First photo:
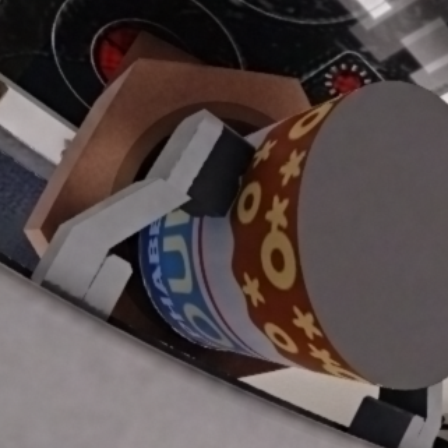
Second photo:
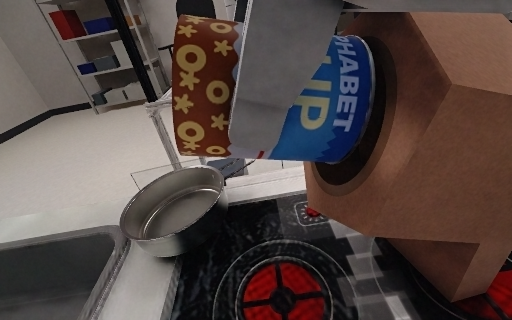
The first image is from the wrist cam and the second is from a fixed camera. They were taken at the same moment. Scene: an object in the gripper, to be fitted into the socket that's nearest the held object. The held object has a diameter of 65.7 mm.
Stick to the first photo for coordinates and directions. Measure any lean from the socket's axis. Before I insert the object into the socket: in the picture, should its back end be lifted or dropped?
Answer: Dropped
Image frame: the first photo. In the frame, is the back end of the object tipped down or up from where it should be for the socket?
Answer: up
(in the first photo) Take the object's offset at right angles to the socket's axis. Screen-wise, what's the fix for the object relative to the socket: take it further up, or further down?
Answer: Take it further up on the screen.
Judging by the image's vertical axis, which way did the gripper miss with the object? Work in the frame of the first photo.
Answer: Down
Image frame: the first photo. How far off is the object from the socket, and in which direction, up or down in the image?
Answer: 9 mm down
